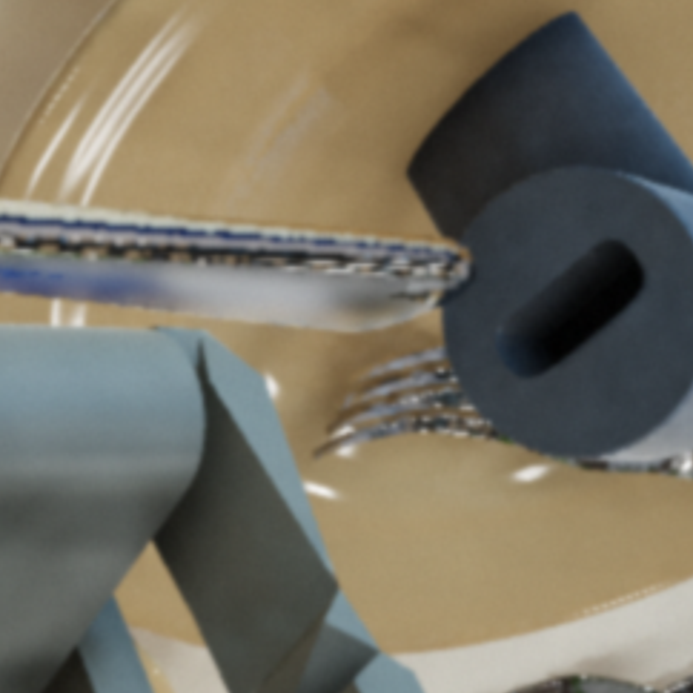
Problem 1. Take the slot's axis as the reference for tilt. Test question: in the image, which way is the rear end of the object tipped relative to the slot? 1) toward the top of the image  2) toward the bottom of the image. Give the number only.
2

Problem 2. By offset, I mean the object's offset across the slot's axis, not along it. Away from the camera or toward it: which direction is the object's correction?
Toward the camera.

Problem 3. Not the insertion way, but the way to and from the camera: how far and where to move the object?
1.7 mm closer to the camera

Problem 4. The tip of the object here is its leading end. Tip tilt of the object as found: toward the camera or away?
As found, the tip is tilted 12.2° toward the camera.

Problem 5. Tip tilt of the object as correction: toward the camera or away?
As correction, the tip should be tilted 12.2° away from the camera.

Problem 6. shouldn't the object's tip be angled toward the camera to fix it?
no
